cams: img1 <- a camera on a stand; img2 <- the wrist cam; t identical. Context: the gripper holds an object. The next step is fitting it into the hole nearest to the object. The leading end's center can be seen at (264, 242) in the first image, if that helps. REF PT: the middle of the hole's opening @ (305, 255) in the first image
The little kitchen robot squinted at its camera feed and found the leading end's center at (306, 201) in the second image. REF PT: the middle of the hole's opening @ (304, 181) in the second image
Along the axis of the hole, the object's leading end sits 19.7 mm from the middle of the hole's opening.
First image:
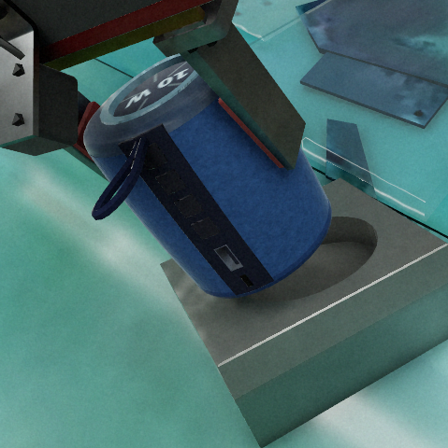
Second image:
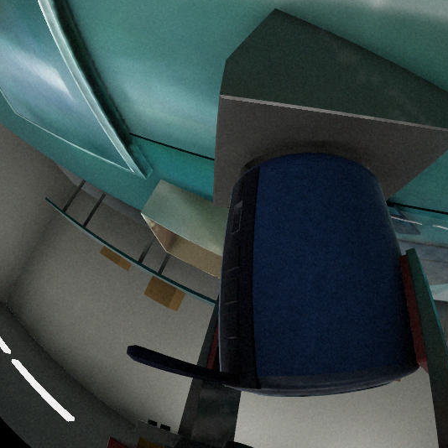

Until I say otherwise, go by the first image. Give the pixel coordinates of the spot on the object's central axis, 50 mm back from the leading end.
(207, 160)
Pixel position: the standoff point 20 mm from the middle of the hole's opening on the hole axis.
(292, 222)
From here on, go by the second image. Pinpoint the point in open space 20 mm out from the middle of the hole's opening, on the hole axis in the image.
(306, 213)
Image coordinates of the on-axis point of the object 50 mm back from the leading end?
(314, 299)
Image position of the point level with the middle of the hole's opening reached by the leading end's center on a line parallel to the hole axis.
(304, 166)
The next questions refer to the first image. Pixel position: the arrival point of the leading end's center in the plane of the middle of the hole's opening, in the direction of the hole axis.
(277, 275)
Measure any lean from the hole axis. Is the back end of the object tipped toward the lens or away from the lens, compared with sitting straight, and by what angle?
Toward the lens, 6°
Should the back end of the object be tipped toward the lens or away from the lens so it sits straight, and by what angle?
Away from the lens, 6°
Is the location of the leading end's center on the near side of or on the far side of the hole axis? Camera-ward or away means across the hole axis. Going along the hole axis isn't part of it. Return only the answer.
near side
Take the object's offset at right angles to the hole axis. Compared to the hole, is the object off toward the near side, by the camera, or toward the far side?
Toward the near side, 9 mm.
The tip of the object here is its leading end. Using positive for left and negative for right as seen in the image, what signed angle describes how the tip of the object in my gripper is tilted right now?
-11°
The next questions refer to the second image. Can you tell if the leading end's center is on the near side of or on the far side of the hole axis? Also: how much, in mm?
near side, 19 mm
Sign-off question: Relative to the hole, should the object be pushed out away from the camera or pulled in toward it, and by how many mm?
Out away from the camera, 19 mm
